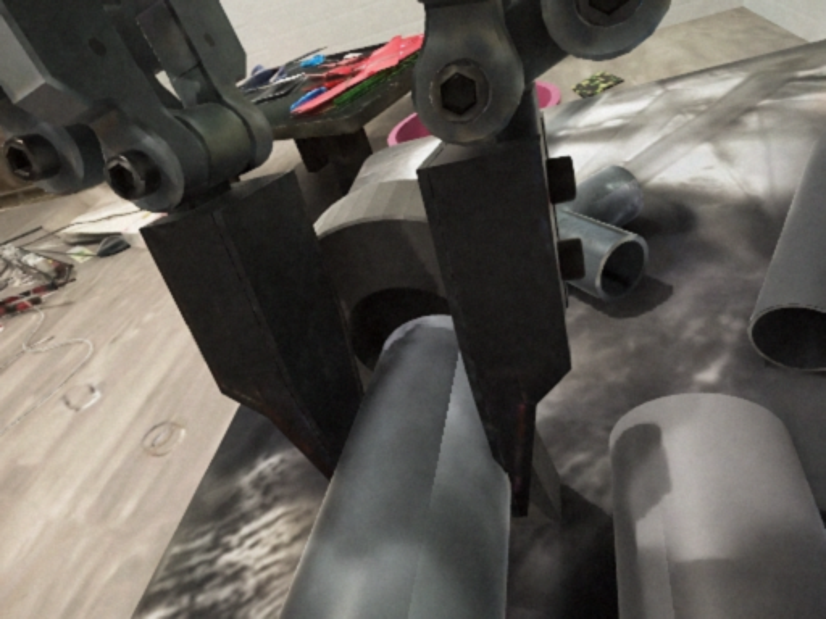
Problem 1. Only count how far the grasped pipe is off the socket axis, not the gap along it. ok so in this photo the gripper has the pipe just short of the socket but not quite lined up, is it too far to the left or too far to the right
too far to the right
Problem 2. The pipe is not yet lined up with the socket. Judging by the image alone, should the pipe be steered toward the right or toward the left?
Toward the left
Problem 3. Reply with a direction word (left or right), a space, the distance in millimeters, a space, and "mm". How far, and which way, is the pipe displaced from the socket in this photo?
right 8.4 mm
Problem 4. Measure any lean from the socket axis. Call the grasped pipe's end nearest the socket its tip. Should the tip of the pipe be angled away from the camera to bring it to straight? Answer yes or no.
no
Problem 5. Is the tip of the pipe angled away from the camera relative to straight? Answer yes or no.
yes
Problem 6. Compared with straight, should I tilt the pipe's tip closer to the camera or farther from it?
Closer to the camera.
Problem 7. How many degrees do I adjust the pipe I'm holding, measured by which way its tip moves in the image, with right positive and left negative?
-2°
